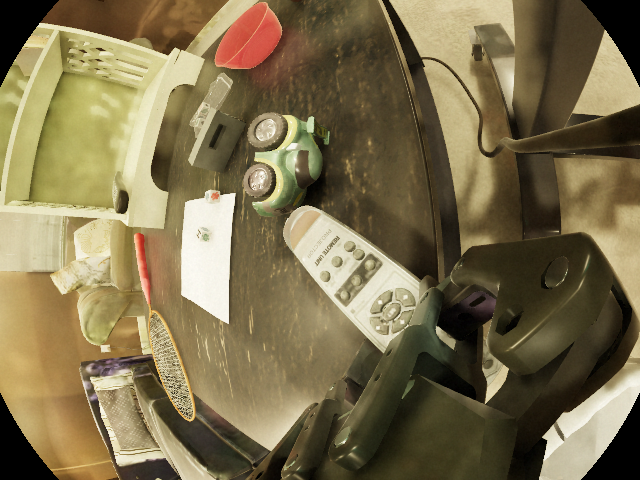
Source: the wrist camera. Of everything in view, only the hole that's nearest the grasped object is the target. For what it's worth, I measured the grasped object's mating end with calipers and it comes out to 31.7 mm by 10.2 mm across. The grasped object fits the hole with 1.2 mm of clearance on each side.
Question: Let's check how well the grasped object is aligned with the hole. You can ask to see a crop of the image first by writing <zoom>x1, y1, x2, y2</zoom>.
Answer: <zoom>100, 50, 460, 410</zoom>
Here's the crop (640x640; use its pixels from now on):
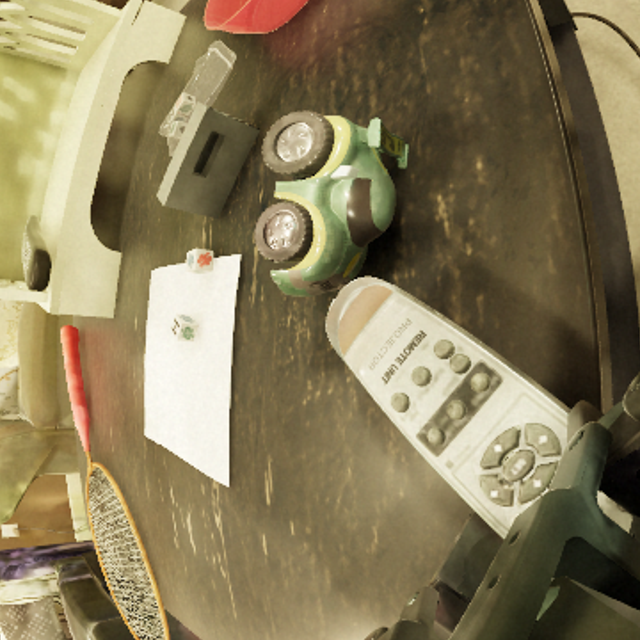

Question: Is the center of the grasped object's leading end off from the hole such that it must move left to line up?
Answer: No

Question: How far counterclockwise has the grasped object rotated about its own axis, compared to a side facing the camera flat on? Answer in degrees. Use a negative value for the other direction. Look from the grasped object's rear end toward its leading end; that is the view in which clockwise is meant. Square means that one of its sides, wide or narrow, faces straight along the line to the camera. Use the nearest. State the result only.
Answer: 13.5

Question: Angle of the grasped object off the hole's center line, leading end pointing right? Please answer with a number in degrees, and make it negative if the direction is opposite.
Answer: -4.5

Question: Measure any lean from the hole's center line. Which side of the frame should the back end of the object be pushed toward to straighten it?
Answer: Left

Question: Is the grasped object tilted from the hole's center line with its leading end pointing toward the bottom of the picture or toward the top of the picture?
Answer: Up

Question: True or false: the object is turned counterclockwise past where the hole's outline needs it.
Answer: False

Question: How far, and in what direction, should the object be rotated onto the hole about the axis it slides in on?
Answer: 7.4 degrees counterclockwise

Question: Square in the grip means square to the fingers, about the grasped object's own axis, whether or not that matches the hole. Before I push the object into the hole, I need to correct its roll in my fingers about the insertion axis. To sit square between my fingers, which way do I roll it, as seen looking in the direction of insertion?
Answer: Counterclockwise

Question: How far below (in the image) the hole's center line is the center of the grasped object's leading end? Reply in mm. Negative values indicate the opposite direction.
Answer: 1

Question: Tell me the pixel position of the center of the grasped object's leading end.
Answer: [342, 298]

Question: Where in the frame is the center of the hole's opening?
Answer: [208, 154]

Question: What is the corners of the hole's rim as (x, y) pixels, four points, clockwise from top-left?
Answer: [211, 130], [226, 136], [206, 178], [191, 174]

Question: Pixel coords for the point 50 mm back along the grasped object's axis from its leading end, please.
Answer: [433, 379]

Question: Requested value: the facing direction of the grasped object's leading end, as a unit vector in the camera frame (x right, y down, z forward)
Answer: [-0.70, -0.61, 0.37]

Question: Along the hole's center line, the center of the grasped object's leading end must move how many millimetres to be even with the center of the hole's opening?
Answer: Can't tell exactly from this far: about 171 to 205 mm. A closer look would help.

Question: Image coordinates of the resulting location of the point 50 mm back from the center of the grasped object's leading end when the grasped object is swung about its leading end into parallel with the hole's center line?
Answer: [427, 376]

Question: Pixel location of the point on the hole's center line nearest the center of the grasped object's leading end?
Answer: [365, 283]

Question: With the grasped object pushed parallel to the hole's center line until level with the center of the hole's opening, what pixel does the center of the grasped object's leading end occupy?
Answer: [193, 162]
